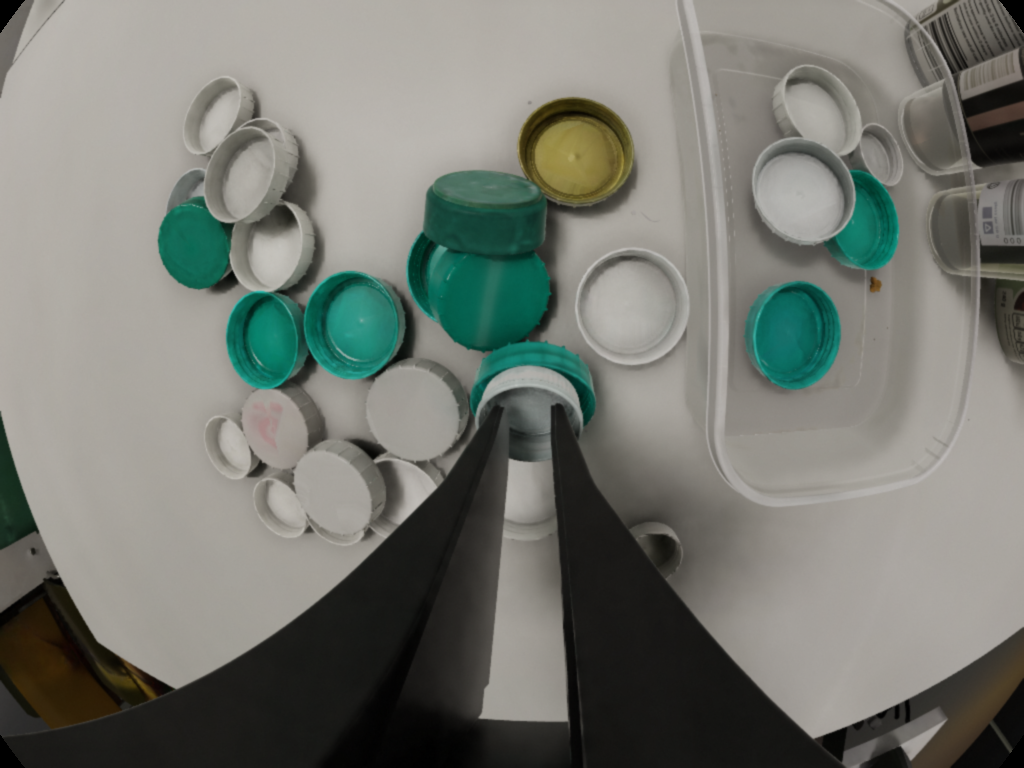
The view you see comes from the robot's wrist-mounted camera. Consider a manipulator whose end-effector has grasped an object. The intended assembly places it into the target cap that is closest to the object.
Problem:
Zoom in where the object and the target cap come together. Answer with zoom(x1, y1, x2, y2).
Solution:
zoom(350, 200, 640, 490)
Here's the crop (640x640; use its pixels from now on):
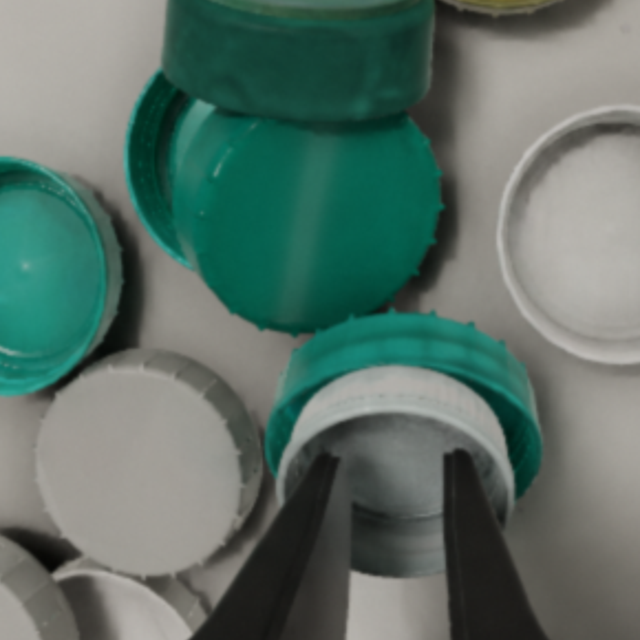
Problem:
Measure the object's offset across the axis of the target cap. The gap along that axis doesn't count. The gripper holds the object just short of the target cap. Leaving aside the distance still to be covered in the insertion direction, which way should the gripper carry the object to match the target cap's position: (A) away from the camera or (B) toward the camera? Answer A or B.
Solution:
A
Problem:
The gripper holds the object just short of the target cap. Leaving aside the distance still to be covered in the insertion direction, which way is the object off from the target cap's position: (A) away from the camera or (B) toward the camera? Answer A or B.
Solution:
B
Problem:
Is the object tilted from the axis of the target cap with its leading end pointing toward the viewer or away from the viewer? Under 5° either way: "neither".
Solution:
away
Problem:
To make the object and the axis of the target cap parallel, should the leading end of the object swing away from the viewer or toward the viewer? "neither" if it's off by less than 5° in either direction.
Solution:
toward
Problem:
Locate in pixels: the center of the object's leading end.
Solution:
(399, 443)
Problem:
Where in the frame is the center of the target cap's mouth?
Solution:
(402, 459)
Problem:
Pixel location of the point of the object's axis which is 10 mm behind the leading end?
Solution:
(394, 500)
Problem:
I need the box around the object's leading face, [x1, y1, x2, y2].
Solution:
[295, 358, 504, 517]
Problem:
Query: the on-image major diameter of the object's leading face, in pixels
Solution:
210
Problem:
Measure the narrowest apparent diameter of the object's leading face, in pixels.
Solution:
158
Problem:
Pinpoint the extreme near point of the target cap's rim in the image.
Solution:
(407, 368)
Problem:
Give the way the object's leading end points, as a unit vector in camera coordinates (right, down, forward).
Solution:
[0.09, -0.63, 0.77]
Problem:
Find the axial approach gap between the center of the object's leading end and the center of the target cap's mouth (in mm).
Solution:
10.7
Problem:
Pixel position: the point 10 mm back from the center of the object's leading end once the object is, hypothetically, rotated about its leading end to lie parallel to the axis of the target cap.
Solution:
(396, 510)
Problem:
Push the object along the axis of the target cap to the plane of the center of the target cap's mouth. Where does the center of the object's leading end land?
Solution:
(402, 379)
